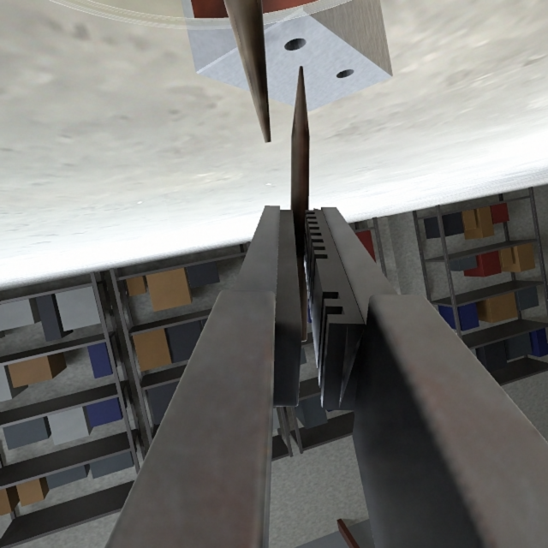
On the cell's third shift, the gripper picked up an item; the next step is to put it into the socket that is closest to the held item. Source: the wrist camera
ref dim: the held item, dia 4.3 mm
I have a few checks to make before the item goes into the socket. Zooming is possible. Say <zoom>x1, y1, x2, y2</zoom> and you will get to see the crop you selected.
<zoom>150, 0, 410, 260</zoom>
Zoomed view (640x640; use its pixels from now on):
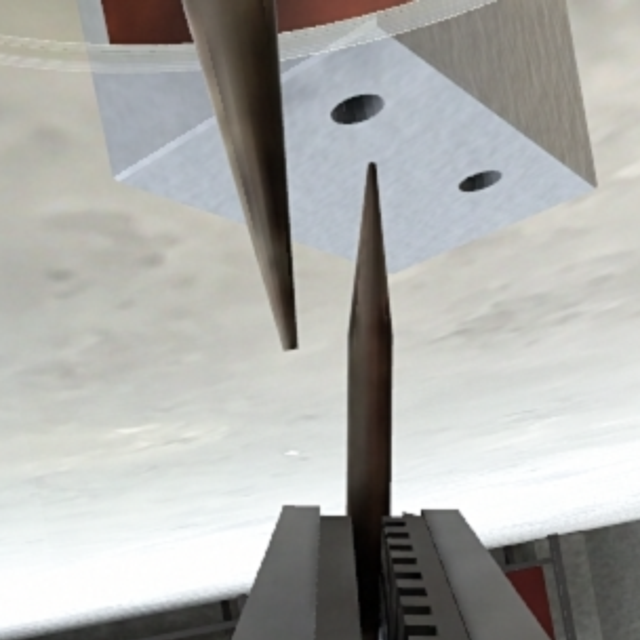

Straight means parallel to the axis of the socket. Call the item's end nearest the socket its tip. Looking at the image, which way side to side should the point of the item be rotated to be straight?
Left

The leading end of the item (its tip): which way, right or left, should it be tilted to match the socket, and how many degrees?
Left, 11°

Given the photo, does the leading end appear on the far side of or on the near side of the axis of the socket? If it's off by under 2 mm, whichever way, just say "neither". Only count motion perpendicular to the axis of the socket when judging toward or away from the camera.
near side

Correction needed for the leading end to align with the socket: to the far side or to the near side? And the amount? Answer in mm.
far side, 3.4 mm
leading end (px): (371, 164)
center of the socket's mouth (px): (357, 109)
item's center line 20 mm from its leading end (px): (369, 377)
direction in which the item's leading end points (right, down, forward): [0.01, -1.00, -0.07]
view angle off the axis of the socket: 65 deg
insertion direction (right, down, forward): [-0.20, -0.98, -0.07]

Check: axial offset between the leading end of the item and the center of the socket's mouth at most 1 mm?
no
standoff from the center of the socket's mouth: 6.8 mm
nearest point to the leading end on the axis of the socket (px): (370, 179)
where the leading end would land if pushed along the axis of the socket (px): (358, 91)
